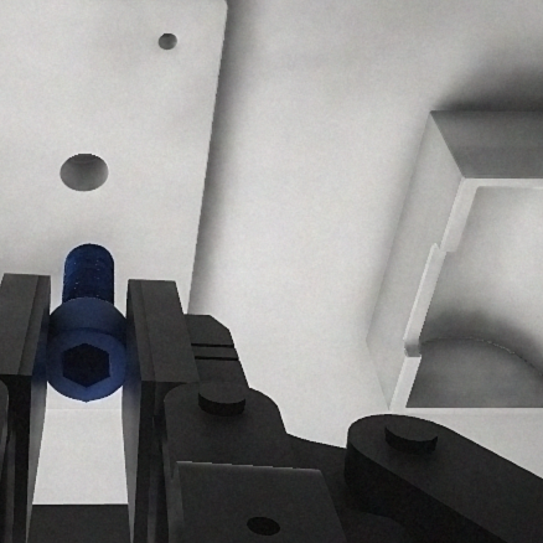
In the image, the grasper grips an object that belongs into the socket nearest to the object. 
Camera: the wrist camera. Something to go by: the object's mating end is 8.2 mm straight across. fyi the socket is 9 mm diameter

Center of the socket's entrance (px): [84, 173]
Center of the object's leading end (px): [89, 263]
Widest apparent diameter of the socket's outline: 48 px
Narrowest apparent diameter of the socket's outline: 37 px
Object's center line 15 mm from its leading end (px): [87, 313]
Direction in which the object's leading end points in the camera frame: [0.04, -0.36, 0.93]
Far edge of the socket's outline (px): [85, 191]
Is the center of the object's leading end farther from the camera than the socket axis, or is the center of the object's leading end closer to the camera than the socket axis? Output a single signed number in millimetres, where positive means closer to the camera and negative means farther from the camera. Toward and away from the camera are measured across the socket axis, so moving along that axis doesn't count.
2.5
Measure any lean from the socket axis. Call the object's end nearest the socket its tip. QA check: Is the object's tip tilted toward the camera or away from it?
The tip is tilted 14.1° away from the camera.
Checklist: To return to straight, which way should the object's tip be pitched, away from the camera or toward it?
The tip should be pitched 14.1° toward the camera.
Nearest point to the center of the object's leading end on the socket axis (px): [89, 273]
